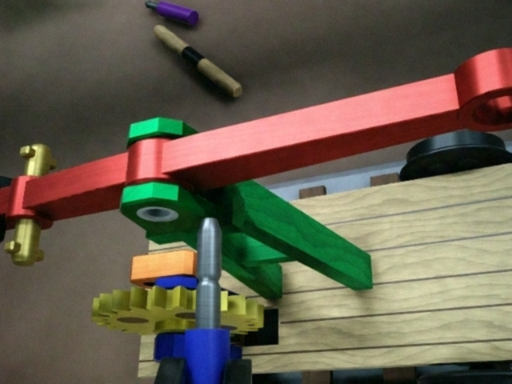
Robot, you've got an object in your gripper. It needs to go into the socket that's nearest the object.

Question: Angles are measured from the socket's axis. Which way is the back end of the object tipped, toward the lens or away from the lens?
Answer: Away from the lens
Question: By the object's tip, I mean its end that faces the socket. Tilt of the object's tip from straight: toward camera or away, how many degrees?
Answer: Toward, 6°
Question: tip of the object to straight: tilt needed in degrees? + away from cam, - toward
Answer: +6°
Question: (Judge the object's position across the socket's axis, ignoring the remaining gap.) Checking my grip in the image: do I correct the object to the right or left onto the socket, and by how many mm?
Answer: Left, 15 mm
